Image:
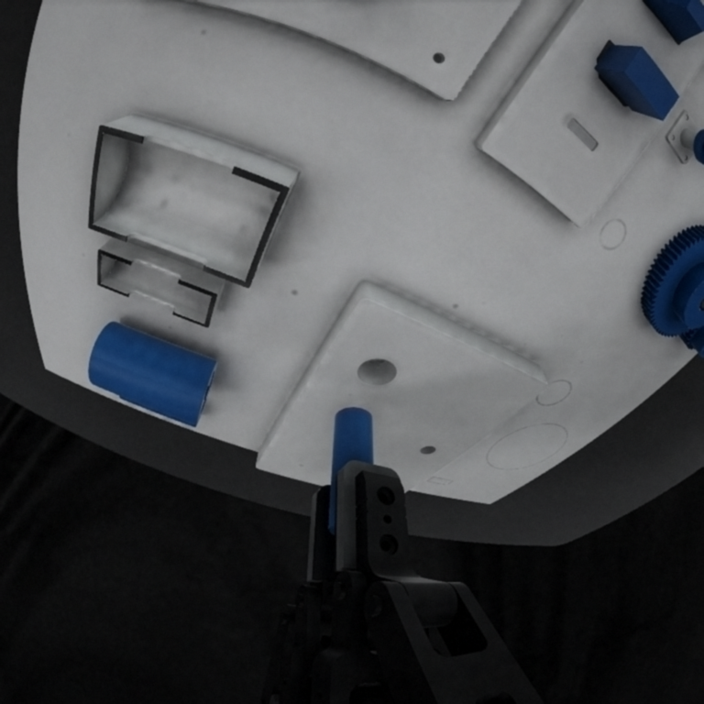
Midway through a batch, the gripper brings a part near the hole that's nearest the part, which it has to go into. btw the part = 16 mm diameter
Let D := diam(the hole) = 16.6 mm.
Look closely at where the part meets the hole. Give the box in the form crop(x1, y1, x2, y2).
crop(300, 330, 440, 470)
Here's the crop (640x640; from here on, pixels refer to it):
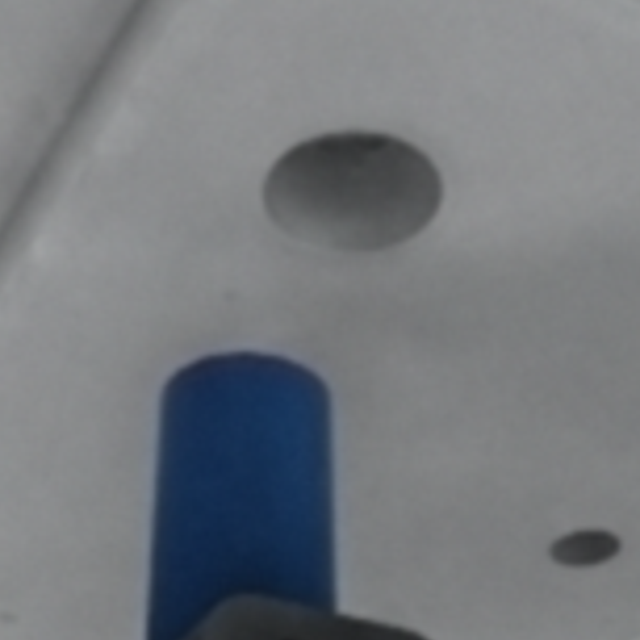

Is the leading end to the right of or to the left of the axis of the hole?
left

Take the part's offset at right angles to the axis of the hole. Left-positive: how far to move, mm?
-10.0 mm

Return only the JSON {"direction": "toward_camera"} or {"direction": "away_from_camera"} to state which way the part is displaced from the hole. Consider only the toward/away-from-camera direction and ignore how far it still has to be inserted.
{"direction": "away_from_camera"}

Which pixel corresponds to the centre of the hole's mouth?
(352, 196)

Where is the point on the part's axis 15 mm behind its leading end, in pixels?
(243, 540)

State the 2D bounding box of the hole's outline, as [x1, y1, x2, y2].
[264, 133, 440, 254]

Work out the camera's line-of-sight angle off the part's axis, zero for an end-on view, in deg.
54°

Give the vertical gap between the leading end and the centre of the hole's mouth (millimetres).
16.8 mm

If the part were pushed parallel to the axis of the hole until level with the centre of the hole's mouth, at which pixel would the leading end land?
(249, 263)
